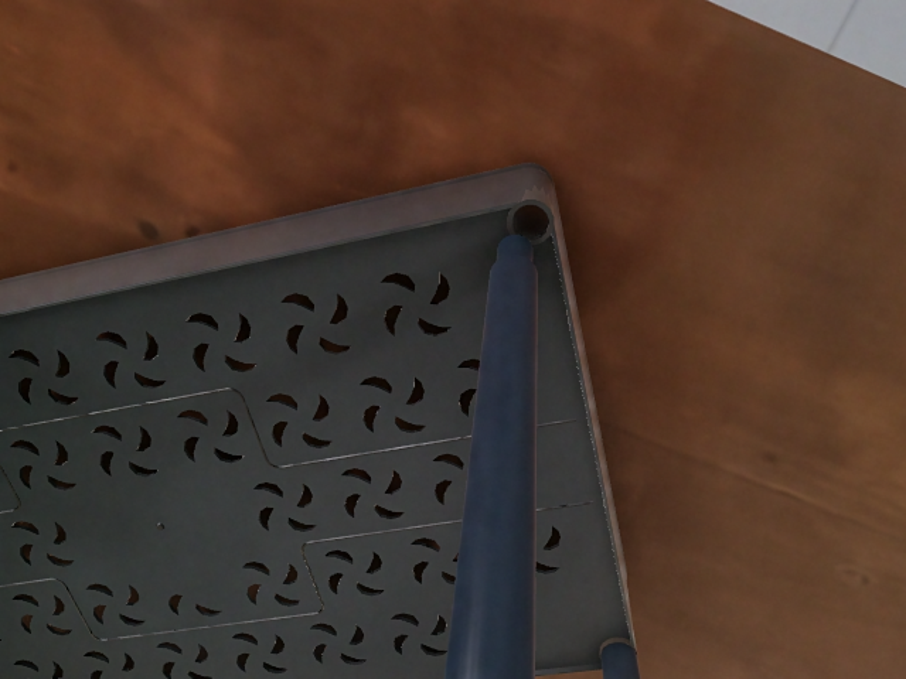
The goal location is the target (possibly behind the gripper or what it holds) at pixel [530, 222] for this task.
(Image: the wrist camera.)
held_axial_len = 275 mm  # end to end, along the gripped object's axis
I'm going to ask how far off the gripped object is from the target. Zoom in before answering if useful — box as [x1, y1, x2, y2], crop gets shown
[430, 170, 580, 320]
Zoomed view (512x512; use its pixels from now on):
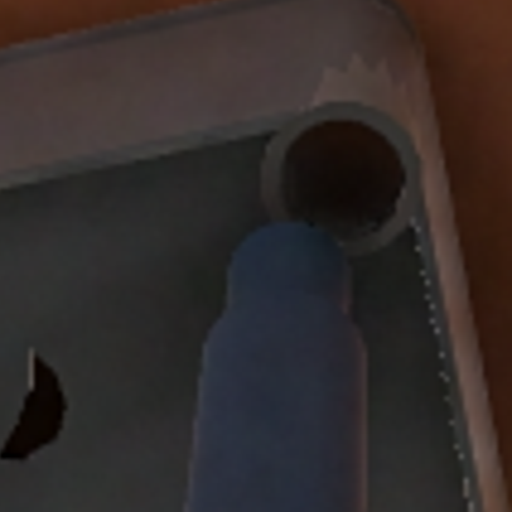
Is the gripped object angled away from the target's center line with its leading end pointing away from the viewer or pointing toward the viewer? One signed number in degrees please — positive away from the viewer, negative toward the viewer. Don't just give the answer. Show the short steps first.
Leading end at (289, 276)
30 mm back along its center line: (280, 424)
If it were straight, that would be at (285, 371)
The difference has a component of 54.8 px away from the viewer
At about 10.11 px/mm, that's 54.8 / 10.11 = 5.4 mm
Its tail end leans asin(5.4 / 30) = 10° that way, so its leading end points toward the viewer
=> -10
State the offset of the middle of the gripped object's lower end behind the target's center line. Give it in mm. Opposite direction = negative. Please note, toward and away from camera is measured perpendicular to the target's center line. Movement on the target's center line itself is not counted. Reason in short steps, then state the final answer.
Leading end at (289, 276), target at (341, 180)
Gap along the axis ≈ 2.7 mm
Pushed straight in, it lands at (289, 268)
Its miss has a component of 87.8 px away from the viewer
Scale that way ≈ 9.37 px/mm
Offset = 87.8 / 9.37 = 9.4 mm
=> 9.4
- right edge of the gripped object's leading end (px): (350, 276)
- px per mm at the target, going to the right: 9.8
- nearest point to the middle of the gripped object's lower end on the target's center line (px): (341, 187)
